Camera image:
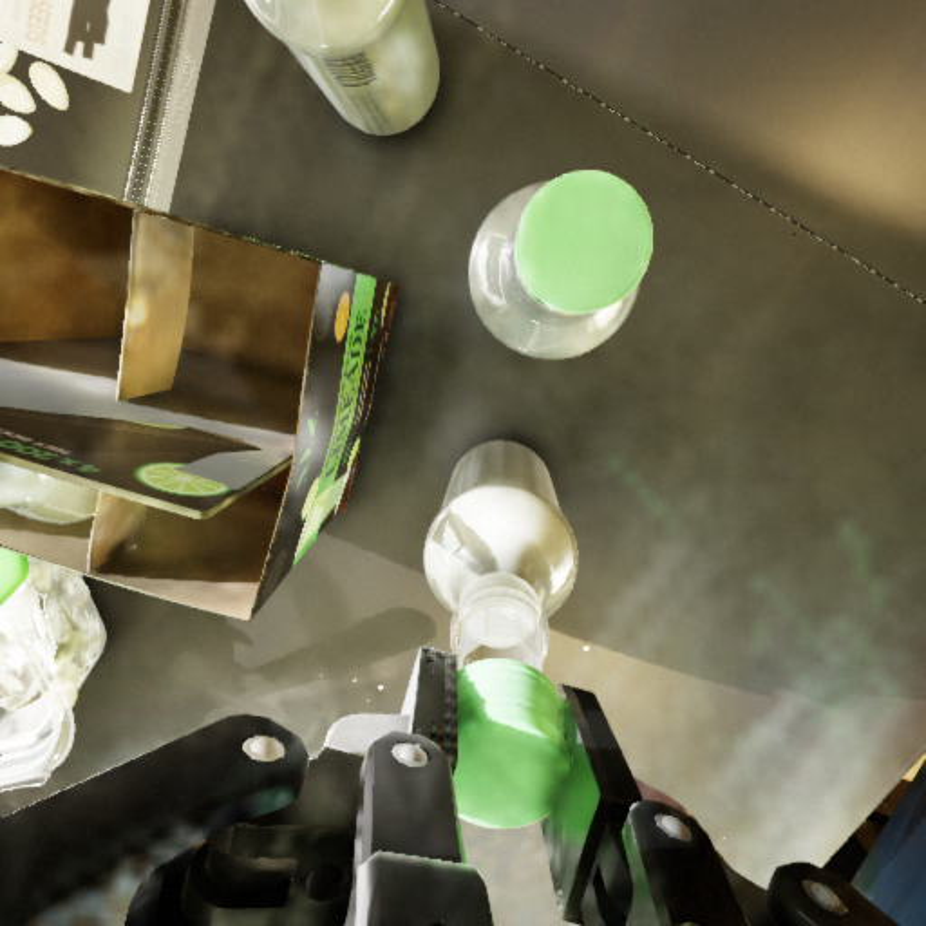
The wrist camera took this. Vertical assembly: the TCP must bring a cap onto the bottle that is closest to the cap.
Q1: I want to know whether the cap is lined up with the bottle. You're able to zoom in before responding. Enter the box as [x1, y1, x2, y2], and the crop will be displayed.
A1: [380, 550, 620, 790]
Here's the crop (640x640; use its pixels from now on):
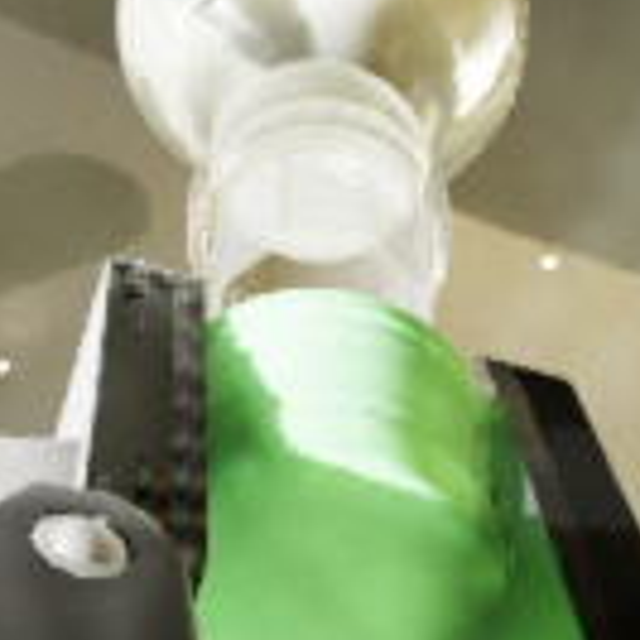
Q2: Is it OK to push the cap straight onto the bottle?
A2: Not yet. Swing the cap's rear end 6° closer to the camera, pivoting on its leading end. Then push it straight on.
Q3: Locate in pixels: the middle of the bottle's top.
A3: (317,330)
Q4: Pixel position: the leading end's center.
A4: (318,423)
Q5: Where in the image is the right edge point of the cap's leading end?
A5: (484,428)
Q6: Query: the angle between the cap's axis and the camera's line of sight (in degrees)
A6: 41°
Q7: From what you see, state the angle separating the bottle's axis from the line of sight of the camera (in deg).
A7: 32°
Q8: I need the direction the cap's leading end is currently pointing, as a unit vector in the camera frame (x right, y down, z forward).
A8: [0.05, -0.33, 0.94]
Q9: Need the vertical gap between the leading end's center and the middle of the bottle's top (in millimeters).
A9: 13 mm
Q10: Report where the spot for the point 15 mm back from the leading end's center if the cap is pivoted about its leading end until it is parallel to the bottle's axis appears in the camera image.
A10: (317,559)
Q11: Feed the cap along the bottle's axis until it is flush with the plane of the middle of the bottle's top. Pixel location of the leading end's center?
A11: (319,331)
